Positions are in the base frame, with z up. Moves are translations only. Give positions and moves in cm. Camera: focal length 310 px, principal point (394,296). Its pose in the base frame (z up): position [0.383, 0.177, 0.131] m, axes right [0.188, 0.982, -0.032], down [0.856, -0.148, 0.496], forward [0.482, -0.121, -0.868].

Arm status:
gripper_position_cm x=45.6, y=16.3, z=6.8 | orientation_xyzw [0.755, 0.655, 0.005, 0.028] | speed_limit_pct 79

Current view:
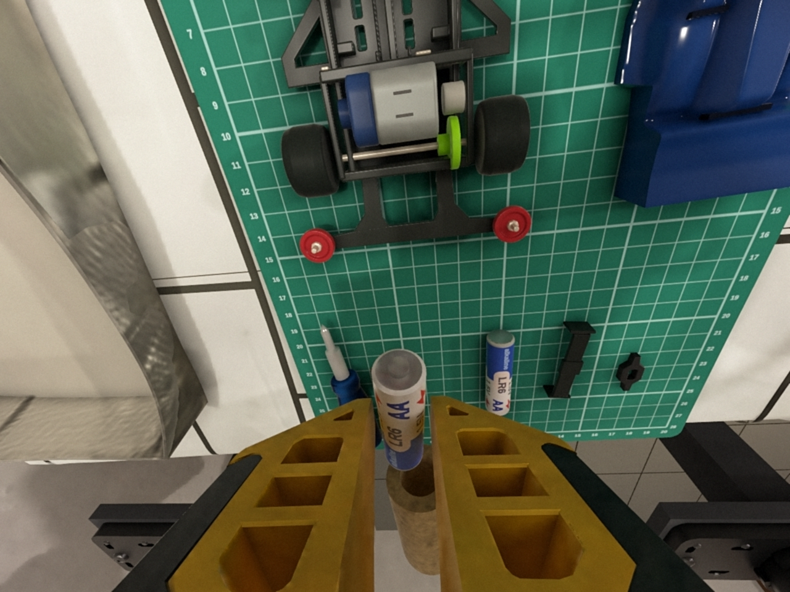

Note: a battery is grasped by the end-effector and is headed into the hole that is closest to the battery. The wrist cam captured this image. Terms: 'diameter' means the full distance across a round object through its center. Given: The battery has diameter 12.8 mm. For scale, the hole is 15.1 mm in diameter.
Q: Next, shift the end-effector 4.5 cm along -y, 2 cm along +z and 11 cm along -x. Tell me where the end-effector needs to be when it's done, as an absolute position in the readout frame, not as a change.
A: x=34.6, y=11.8, z=8.8
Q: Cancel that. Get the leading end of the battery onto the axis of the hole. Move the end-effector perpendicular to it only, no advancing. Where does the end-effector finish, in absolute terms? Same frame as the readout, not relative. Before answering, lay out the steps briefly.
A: Now at x=45.6, y=16.3, z=6.8
Move by x=0.0, y=0.4, z=-0.1
x: 45.6 + 0.0 = 45.6
y: 16.3 + 0.4 = 16.7
z: 6.8 - 0.1 = 6.7
Answer: x=45.6, y=16.7, z=6.7
